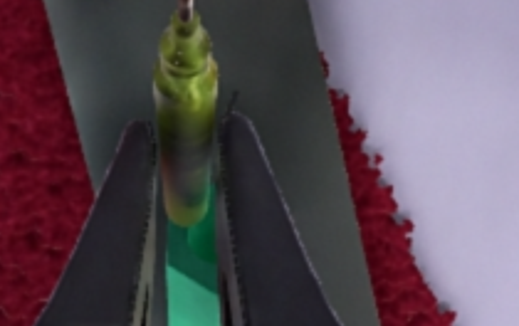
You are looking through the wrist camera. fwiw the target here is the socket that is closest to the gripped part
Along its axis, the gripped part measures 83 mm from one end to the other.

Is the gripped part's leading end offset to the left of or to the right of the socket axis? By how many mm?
5.5 mm left
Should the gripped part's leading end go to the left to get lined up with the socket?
no
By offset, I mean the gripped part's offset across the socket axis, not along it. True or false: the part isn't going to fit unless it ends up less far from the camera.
True
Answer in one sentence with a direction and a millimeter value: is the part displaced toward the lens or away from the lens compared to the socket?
It is displaced 2.0 mm away from the lens.
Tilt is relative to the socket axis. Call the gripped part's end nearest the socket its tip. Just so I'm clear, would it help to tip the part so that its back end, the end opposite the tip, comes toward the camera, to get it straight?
No
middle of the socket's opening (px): (215, 235)
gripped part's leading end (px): (186, 203)
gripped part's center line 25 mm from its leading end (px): (186, 144)
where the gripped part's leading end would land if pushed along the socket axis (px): (186, 224)
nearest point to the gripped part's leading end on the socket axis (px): (216, 214)
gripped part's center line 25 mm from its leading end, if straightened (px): (185, 109)
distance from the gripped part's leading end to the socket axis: 5.8 mm
